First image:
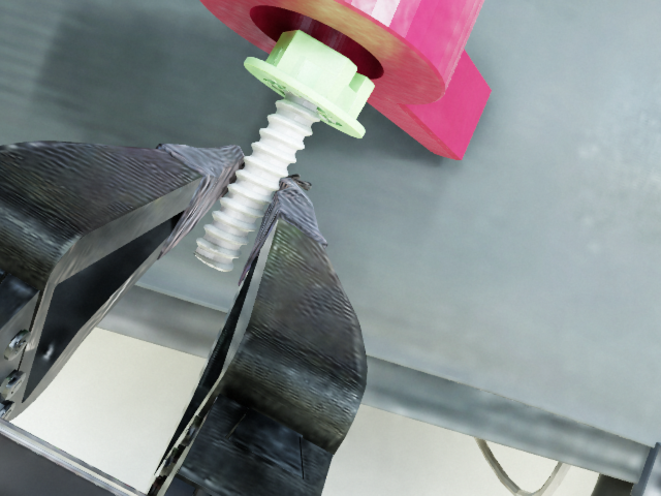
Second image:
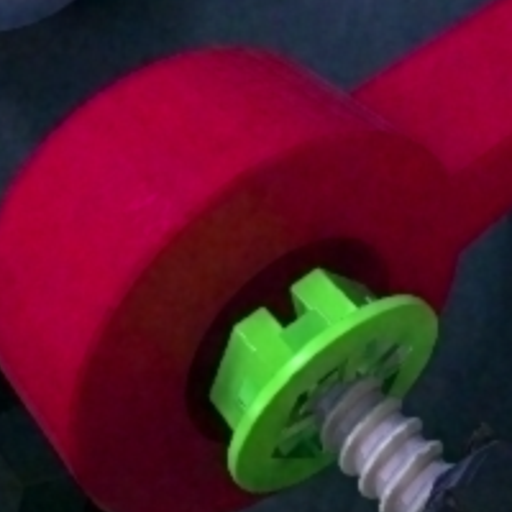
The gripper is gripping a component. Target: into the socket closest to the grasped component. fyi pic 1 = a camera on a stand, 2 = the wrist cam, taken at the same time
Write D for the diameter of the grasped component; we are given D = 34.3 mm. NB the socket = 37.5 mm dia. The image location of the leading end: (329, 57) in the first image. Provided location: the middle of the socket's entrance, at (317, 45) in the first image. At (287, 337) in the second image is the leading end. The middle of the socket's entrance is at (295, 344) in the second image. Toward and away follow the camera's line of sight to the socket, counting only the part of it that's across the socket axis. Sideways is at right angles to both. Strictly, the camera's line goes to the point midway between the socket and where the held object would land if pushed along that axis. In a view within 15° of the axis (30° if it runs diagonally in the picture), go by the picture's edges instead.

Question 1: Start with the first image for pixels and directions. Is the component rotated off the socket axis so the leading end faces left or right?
Right
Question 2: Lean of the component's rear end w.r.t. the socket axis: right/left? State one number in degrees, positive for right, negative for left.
-8
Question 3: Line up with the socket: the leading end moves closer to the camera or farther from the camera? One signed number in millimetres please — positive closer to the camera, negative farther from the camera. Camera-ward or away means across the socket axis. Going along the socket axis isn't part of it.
-6
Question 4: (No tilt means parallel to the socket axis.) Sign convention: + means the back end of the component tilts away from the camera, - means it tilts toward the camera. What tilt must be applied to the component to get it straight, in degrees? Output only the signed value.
-4
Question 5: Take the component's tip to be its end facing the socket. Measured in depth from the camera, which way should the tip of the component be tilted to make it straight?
Away from the camera
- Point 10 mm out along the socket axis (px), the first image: (302, 81)
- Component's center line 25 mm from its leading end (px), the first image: (278, 145)
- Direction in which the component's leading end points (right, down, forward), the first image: [0.52, -0.85, -0.09]
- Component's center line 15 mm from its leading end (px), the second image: (353, 413)
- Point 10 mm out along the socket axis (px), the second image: (337, 384)
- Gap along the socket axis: 3 mm
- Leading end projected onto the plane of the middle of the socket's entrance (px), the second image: (273, 324)
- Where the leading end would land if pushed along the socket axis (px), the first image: (334, 45)
